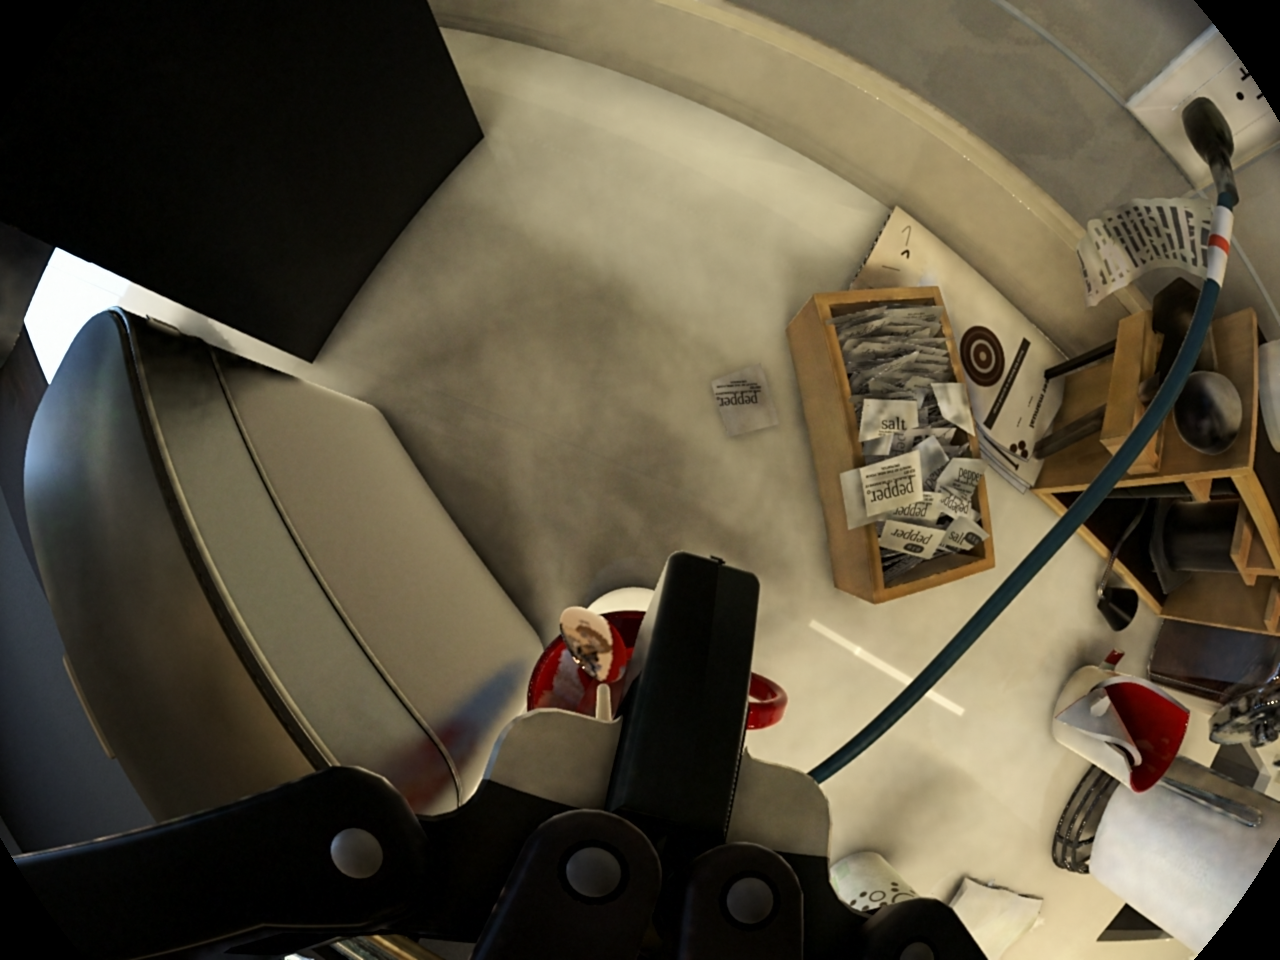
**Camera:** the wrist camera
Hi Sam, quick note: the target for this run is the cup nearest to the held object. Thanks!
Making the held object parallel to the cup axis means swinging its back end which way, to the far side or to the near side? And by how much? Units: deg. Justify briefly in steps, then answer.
If it were straight, the held object would be seen about 21° from end-on
It's seen about 12° from end-on
Its back end leans 21 - 12 = 9° to the near side, so its leading end points to the far side
Answer: 9° to the far side
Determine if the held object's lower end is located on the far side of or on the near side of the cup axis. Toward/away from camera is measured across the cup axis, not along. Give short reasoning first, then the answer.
Leading end at x=603, y=688, cup at x=631, y=712
Gap along the axis ≈ 7.0 mm
Pushed straight in, it lands at x=604, y=683
Its miss has a component of 25.3 px to the near side
Scale that way ≈ 2.15 px/mm
Offset = 25.3 / 2.15 = 11.8 mm
Answer: Near side
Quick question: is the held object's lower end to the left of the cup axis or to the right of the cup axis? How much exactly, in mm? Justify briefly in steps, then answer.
Leading end at x=603, y=688, cup at x=631, y=712
Gap along the axis ≈ 7.0 mm
Pushed straight in, it lands at x=604, y=683
Its miss has a component of 30.3 px left
Scale that way ≈ 2.38 px/mm
Offset = 30.3 / 2.38 = 12.7 mm
Answer: 12.7 mm left
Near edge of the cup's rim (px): x=644, y=618
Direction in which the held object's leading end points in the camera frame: [-0.07, 0.20, 0.98]
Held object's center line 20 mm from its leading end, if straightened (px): x=599, y=707
